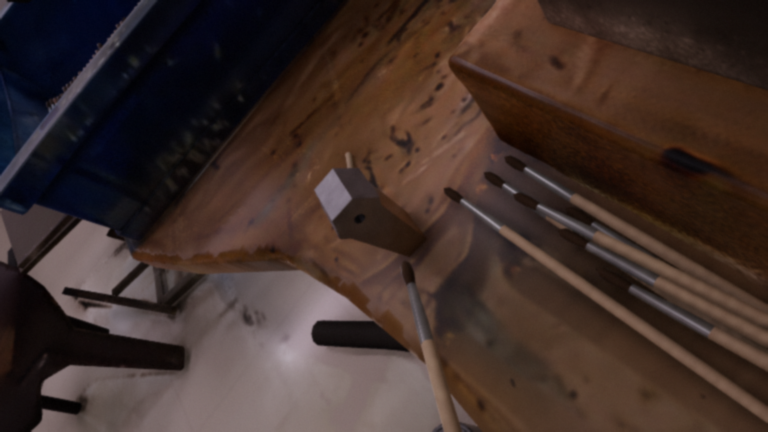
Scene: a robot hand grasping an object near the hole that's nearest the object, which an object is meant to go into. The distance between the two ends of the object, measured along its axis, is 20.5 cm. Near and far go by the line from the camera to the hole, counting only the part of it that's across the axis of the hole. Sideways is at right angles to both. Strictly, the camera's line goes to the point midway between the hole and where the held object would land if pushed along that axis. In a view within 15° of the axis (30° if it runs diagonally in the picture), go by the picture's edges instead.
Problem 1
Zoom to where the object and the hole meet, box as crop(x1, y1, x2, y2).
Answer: crop(340, 180, 460, 300)
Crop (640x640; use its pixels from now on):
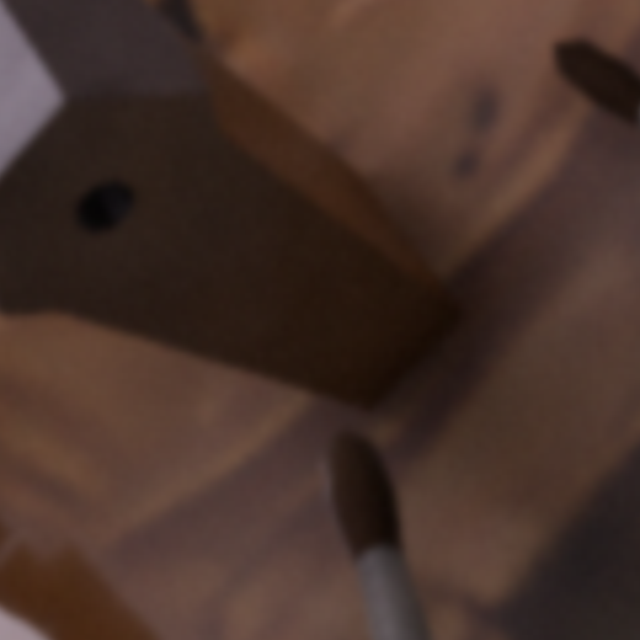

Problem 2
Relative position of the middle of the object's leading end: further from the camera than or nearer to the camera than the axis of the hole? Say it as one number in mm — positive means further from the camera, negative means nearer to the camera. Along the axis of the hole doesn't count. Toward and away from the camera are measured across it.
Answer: 7.2

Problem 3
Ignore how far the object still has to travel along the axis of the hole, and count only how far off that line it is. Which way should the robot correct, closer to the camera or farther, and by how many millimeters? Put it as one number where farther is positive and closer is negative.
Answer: -7.2 mm

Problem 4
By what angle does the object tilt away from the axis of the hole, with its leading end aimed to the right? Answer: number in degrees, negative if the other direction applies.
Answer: 13

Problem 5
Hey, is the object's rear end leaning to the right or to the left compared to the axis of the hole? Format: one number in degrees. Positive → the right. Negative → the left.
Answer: -13

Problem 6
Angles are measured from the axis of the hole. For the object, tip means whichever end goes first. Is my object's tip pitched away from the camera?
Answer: Yes.

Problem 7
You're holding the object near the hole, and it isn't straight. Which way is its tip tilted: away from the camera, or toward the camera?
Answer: away

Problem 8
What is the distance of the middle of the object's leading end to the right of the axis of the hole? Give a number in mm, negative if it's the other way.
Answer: 7.7

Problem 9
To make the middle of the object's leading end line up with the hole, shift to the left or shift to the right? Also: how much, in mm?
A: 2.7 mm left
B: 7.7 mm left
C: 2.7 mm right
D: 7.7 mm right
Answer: B

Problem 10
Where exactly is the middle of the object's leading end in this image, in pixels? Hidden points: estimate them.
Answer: x=342, y=428

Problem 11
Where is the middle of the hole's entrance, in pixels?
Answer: x=105, y=207

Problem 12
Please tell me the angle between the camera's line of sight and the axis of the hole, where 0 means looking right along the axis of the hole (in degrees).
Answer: 48

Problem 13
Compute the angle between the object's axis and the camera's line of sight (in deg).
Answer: 44

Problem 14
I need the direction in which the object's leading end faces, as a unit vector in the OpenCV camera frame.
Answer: [-0.16, -0.60, 0.78]

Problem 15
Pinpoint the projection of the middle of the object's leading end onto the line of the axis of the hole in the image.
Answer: x=250, y=435

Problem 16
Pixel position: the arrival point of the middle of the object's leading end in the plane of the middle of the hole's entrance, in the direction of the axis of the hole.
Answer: x=191, y=205
